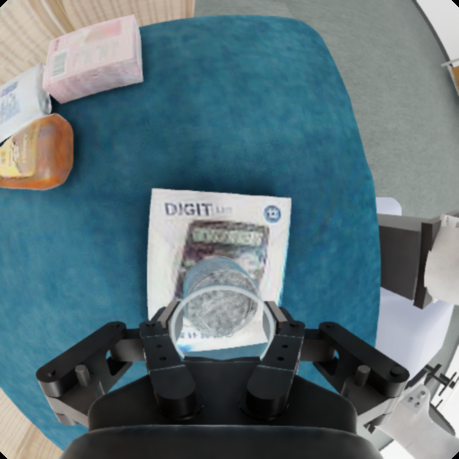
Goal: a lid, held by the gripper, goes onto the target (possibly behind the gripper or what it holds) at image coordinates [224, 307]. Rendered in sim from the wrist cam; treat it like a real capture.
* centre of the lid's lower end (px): x=222, y=329
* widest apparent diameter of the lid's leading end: 99 px
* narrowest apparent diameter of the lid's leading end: 85 px
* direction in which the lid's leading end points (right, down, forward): [-0.02, -0.02, 1.00]
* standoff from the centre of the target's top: 29 mm
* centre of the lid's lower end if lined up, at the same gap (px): x=233, y=328
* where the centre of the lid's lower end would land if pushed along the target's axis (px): x=215, y=308
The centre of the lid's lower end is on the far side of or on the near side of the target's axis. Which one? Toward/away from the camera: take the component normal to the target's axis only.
near side
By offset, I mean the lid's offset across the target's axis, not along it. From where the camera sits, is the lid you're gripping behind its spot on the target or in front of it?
In front
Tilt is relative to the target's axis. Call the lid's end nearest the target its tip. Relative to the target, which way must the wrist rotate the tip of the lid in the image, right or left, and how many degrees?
Left, 9 degrees
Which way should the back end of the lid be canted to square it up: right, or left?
It should be canted right.
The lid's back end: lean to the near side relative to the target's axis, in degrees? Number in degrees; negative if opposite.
9
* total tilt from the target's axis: 12°
